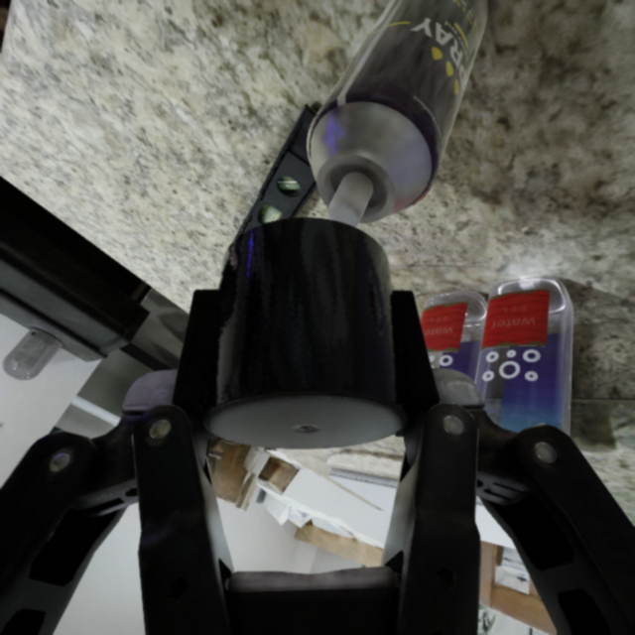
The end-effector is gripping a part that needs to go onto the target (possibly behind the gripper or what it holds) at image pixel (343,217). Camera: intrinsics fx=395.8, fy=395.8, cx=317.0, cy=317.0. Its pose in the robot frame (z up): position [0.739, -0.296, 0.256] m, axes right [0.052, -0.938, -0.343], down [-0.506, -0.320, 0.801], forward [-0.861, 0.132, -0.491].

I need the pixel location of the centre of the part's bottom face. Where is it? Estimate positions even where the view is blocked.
[305, 276]

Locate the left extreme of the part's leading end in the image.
[221, 263]

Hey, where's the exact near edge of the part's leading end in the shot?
[328, 218]

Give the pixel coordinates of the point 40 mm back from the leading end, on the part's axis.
[306, 400]

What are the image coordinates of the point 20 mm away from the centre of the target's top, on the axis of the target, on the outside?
[323, 259]

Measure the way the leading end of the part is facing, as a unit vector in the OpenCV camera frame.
[-0.02, -0.86, 0.50]

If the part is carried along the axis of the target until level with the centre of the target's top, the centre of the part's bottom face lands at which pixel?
[334, 216]

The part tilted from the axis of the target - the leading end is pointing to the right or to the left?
left

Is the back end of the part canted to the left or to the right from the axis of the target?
right

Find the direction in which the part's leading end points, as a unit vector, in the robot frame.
[0.00, 0.36, -0.93]

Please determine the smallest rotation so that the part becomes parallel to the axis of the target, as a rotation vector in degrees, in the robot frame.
[-21, 0, 0]

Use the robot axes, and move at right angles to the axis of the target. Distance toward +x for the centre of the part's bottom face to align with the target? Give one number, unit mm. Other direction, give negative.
0.7

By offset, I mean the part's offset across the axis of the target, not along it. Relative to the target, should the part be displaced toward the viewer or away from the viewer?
Toward the viewer

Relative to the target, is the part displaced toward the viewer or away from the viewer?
Away from the viewer
